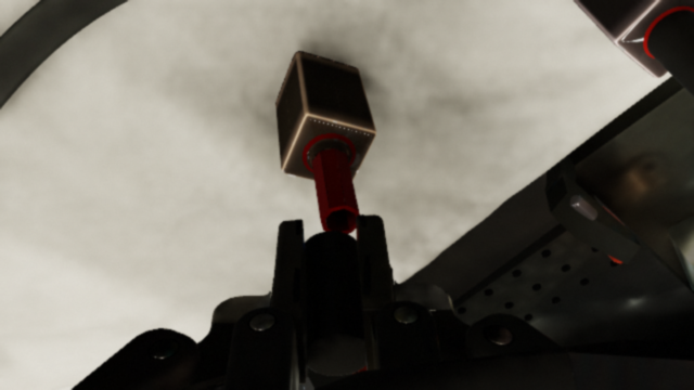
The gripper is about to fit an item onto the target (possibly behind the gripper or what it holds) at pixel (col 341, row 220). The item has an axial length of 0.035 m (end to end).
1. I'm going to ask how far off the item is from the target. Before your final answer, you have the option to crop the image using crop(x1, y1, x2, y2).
crop(210, 120, 470, 380)
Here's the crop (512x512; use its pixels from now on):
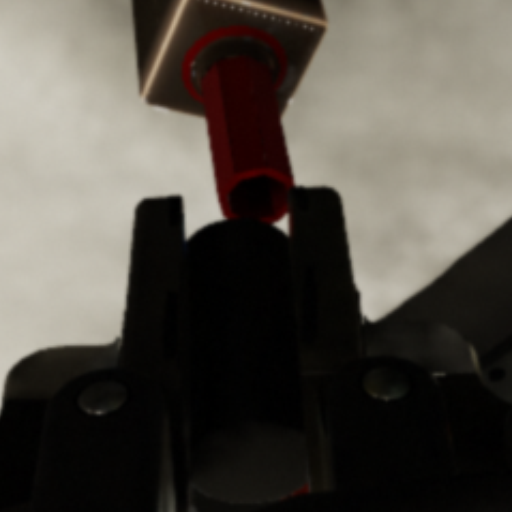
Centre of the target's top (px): [258, 198]
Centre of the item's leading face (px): [237, 259]
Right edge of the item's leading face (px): [296, 251]
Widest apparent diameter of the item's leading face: 119 px
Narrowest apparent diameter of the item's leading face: 83 px
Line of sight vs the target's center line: 44.2°
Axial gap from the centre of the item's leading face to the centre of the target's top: 15.3 mm
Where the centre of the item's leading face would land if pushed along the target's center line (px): [226, 186]
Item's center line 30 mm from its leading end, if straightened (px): [264, 434]

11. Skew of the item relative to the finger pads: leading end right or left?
Left

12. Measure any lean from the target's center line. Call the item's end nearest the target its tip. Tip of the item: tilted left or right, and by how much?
Right by 3.2°

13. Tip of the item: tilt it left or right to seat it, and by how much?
Left by 3.2°

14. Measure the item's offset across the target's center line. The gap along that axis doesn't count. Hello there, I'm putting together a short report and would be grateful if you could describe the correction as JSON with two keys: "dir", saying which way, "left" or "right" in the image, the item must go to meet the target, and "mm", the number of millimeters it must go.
{"dir": "right", "mm": 4.5}

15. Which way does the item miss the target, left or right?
left

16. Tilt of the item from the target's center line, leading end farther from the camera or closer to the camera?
Farther

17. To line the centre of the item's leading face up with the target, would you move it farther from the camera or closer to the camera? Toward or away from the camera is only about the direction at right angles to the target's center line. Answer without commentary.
Farther
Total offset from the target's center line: 5.7 mm
